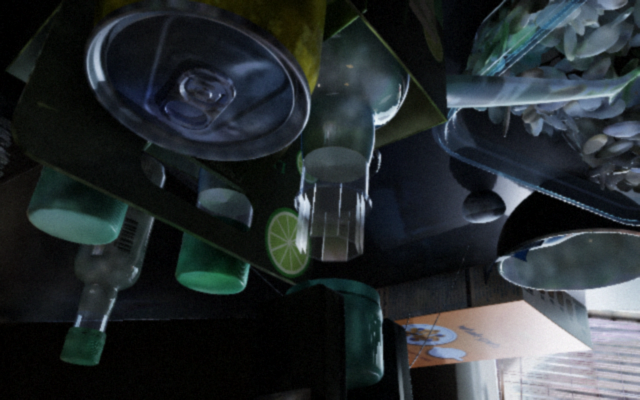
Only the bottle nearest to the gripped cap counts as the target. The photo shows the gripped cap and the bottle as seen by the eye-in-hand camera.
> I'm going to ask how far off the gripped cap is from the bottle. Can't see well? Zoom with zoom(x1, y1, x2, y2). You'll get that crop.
zoom(230, 150, 410, 330)
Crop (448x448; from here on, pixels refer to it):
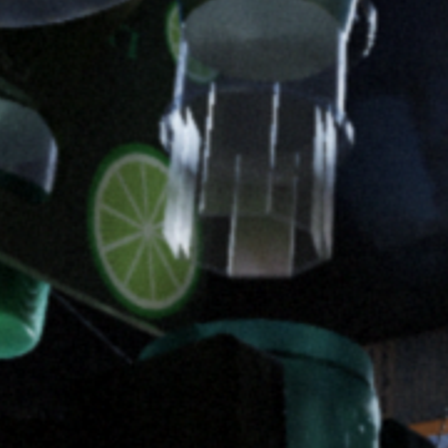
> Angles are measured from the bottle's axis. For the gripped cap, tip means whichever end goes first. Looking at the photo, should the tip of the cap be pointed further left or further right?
It should be pointed further right.
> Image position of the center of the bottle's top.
[247, 245]
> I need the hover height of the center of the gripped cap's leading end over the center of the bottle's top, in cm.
1.8
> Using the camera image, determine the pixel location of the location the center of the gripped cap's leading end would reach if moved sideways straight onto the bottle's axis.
[236, 394]
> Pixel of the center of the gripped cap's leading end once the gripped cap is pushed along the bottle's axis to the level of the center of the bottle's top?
[265, 211]
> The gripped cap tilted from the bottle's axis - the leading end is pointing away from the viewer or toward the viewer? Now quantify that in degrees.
3 deg away
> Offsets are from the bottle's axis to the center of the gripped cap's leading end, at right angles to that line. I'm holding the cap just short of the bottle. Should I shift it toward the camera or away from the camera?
I should shift it away from the camera.
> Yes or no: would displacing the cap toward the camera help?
No
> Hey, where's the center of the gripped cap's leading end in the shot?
[254, 366]
